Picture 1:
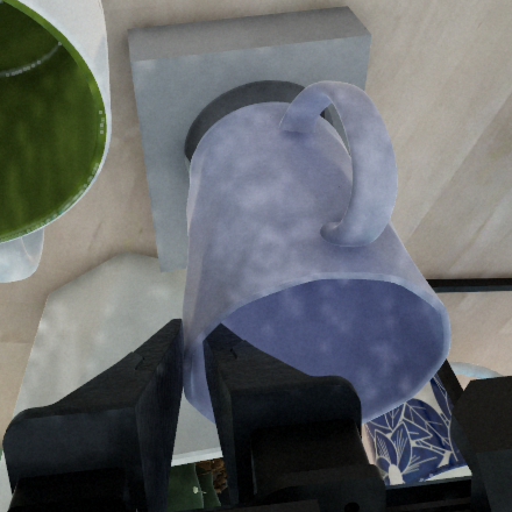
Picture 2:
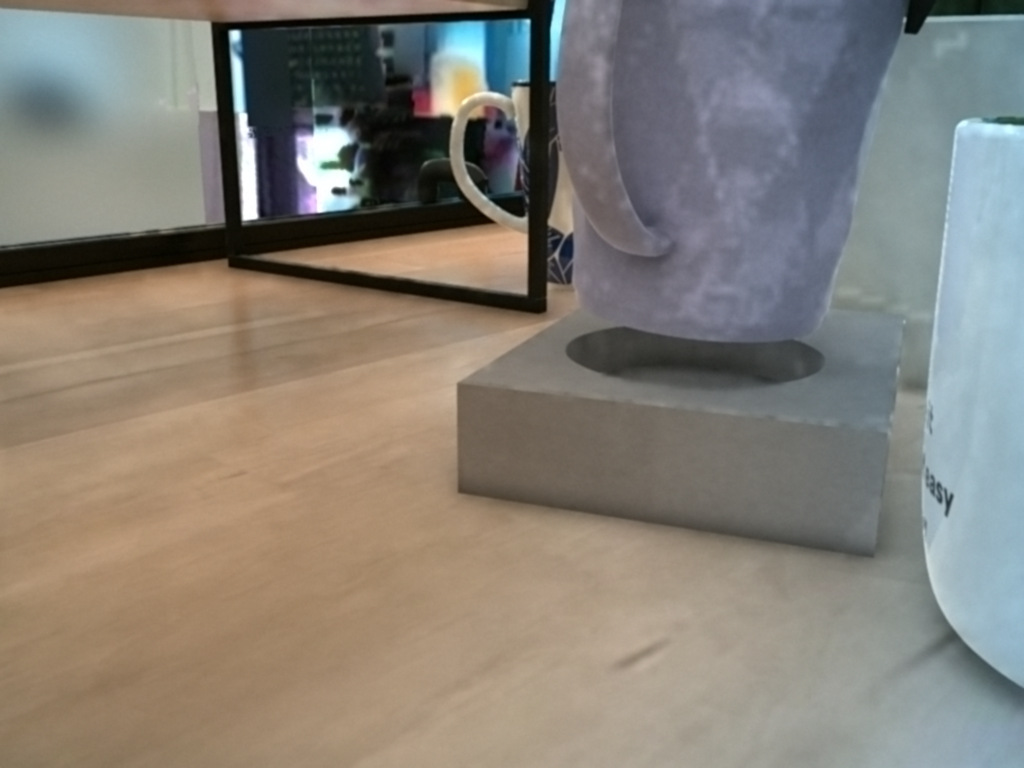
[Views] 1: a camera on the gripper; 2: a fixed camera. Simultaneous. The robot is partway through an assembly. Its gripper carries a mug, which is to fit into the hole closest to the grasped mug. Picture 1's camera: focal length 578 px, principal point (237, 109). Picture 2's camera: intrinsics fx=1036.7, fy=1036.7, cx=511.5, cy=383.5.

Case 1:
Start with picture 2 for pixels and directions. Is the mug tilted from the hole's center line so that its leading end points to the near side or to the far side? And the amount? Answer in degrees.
2 degrees to the far side

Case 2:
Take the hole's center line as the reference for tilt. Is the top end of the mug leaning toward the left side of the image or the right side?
Right side
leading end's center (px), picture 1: (266, 164)
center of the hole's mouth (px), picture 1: (260, 145)
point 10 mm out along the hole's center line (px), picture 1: (265, 159)
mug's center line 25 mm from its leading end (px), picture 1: (276, 201)
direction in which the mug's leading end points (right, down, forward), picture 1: [-0.12, -0.55, 0.83]
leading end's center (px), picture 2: (696, 307)
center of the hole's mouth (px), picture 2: (692, 351)
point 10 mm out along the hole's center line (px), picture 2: (694, 317)
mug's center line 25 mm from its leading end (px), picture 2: (707, 218)
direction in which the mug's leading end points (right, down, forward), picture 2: [-0.07, 0.94, 0.32]
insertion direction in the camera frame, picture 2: [0.00, 0.96, 0.28]
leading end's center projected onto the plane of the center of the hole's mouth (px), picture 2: (694, 351)
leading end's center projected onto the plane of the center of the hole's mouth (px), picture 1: (260, 147)

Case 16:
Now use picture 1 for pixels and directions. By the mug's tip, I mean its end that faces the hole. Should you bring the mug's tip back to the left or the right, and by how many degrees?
The left, 4°

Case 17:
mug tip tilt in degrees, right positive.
4
